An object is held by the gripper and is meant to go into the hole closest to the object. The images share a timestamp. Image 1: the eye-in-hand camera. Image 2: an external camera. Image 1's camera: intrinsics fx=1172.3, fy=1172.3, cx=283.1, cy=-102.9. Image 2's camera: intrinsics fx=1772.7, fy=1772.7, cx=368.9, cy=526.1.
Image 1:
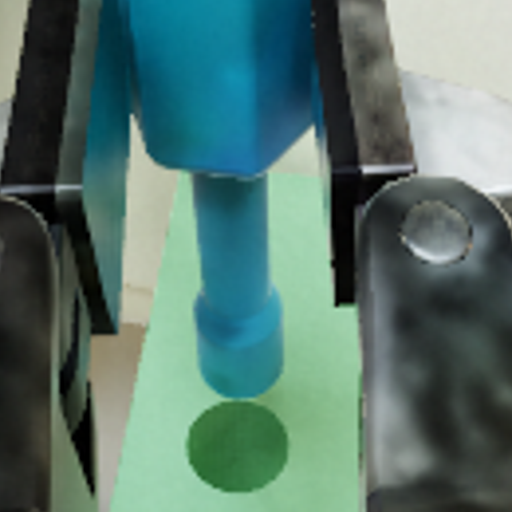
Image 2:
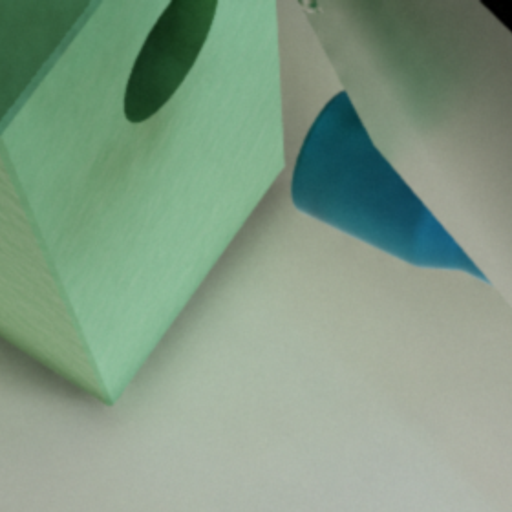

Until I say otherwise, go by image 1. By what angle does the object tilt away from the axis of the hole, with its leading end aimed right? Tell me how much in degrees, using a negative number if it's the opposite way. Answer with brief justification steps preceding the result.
Leading end at (241, 360)
50 mm back along its center line: (228, 118)
If it were straight, that would be at (258, 80)
The difference has a component of 27.2 px left
At about 8.54 px/mm, that's 27.2 / 8.54 = 3.2 mm
Its back end leans asin(3.2 / 50) = 4° that way, so its leading end points right
Answer: +4
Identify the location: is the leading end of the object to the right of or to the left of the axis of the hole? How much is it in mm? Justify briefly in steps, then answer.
Leading end at (241, 360), hole at (237, 444)
Gap along the axis ≈ 16.4 mm
Pushed straight in, it lands at (237, 434)
Its miss has a component of 1.3 px left
Scale that way ≈ 6.8 px/mm
Offset = 1.3 / 6.8 = 0.2 mm
Answer: 0.2 mm left
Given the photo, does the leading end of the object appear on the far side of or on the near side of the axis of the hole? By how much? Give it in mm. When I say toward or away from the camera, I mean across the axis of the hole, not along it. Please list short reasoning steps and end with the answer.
Image 1: leading end at (241, 360), hole at (237, 444)
Image 2: leading end at (322, 148), hole at (171, 50)
Let g be the gap along the axis, d the offset away from image 1's camera, and s the offset to the right in image 1
s ≈ -0.2 mm
In image 1 it looks 10.7 mm out along the axis: 0.57 g + 0.82 d = 10.7
In image 2 it looks 16.1 mm out along the axis: 0.95 g + 0.3 d - 0.1 s = 16.1
Solving: g = 16.4 mm, d = 1.6 mm
Answer: 1.6 mm to the far side
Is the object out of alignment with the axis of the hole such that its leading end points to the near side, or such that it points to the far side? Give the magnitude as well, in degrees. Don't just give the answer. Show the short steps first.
If it were straight, the object would be seen about 38° from end-on
It's seen about 31° from end-on
Its back end leans 38 - 31 = 7° to the near side, so its leading end points to the far side
Answer: 7° to the far side
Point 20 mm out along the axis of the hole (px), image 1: (243, 353)
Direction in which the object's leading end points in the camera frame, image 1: [0.01, 0.79, 0.61]
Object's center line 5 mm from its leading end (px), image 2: (369, 171)
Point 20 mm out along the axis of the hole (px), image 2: (353, 164)
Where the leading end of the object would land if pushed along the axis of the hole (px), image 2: (174, 56)
